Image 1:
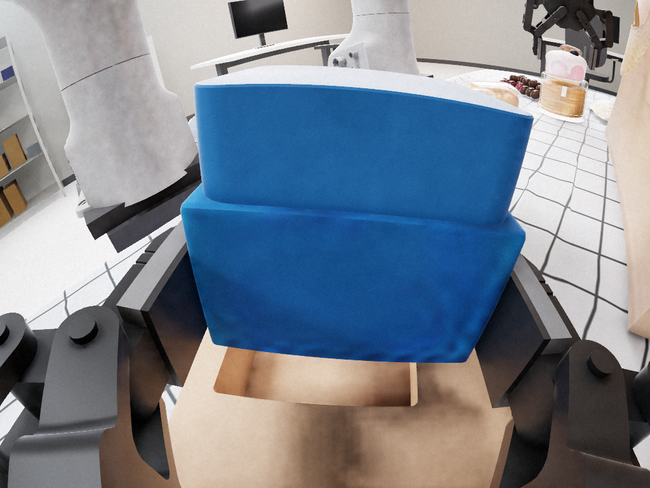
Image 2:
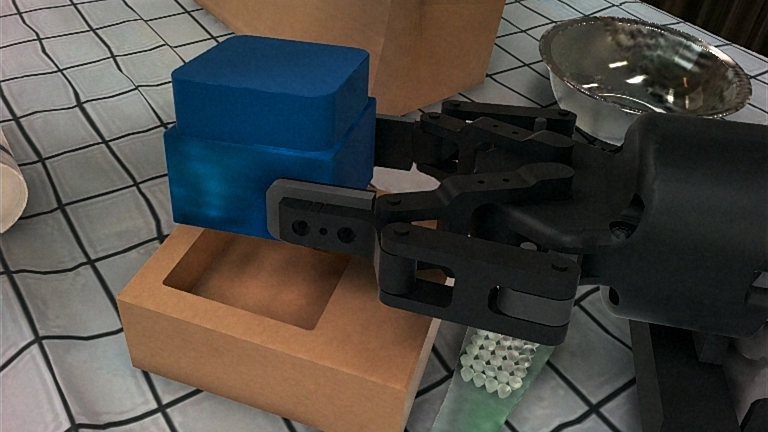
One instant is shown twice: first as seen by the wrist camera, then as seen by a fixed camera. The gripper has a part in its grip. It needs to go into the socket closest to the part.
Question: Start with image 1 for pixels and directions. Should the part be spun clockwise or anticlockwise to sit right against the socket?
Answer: clockwise
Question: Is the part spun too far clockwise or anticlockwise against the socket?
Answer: anticlockwise
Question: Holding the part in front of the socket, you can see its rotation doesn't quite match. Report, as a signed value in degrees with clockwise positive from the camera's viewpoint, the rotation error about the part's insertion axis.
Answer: -3 degrees
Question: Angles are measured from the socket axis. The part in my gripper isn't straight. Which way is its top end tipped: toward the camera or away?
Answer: Away from the camera.
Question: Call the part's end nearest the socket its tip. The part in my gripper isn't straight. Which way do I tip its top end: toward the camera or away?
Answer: Toward the camera.
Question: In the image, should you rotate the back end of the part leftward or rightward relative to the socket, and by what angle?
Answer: Leftward, 11°
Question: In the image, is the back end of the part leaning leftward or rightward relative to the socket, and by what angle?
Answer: Rightward, 11°
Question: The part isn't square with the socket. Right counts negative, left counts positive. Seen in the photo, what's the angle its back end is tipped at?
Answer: -11°
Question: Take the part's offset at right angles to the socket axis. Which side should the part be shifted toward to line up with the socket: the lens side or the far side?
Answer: the far side
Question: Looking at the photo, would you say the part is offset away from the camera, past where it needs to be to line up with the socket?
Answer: No
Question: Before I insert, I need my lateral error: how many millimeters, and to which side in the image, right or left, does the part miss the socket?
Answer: 9.9 mm, right
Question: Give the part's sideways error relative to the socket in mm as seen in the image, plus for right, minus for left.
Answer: +9.9 mm
